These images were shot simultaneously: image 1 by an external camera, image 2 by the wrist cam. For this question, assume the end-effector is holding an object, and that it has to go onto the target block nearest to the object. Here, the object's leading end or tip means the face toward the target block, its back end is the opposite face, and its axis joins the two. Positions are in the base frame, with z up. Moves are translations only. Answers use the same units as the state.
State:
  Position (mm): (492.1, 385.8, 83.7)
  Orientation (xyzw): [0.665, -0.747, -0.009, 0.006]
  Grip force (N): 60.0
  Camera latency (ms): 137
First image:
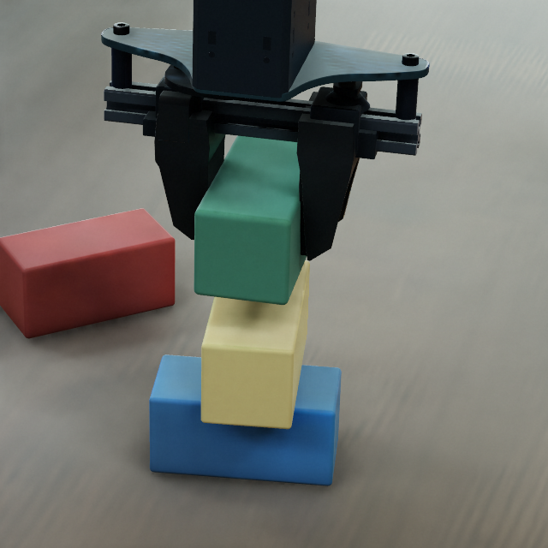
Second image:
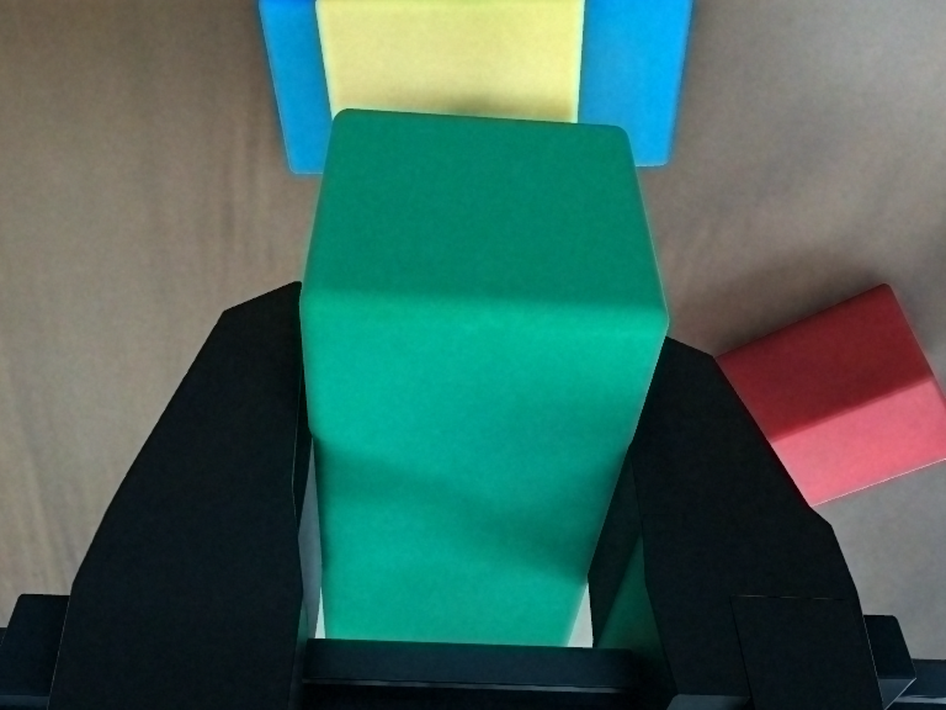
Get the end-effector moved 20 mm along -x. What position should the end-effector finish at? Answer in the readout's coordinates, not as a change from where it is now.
(472.1, 385.8, 83.7)
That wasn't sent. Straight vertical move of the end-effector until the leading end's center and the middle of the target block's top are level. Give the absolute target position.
(492.1, 385.8, 71.0)
